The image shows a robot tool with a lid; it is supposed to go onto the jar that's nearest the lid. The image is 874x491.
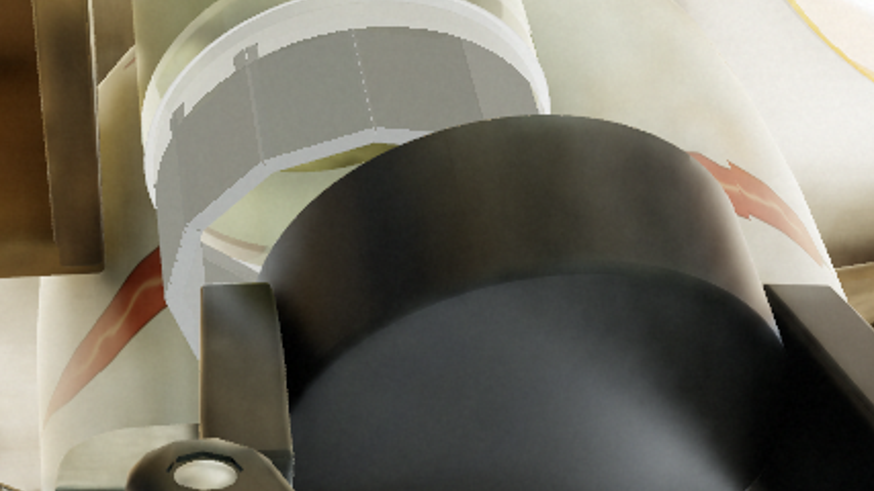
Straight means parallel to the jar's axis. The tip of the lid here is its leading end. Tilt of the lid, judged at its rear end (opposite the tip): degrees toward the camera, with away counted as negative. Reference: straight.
3°
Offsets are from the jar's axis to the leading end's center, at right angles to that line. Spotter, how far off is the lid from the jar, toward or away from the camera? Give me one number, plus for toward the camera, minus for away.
+1.0 mm
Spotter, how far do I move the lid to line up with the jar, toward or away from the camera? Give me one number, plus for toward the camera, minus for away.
-1.0 mm
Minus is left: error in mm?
11.3 mm
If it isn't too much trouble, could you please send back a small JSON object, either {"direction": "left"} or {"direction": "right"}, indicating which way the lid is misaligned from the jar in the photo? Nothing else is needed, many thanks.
{"direction": "right"}
